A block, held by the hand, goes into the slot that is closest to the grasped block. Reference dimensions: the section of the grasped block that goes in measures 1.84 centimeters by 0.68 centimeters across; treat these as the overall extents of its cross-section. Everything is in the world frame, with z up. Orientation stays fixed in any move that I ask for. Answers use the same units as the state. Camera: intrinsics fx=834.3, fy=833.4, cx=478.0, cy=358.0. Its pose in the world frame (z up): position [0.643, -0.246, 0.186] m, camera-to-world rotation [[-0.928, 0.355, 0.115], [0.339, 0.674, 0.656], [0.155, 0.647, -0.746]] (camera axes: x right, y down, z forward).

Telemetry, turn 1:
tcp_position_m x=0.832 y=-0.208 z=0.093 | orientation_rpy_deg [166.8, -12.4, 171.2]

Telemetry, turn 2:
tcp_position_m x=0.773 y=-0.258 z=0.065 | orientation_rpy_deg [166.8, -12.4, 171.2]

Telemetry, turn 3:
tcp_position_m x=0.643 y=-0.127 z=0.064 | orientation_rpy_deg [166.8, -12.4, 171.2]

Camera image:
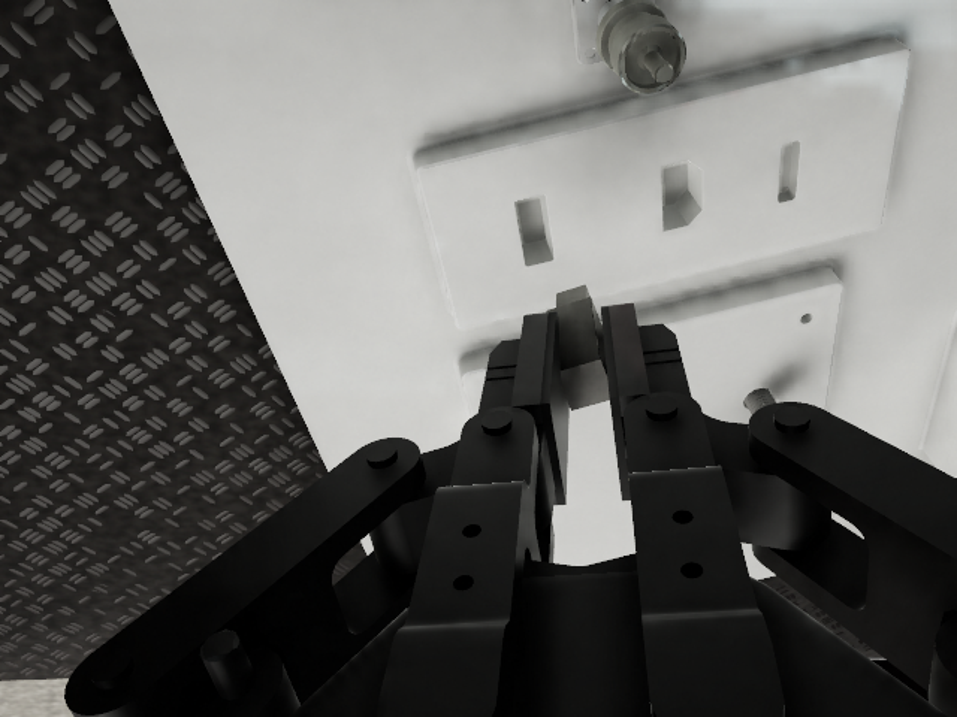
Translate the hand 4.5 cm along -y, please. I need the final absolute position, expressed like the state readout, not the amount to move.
x=0.643 y=-0.172 z=0.064
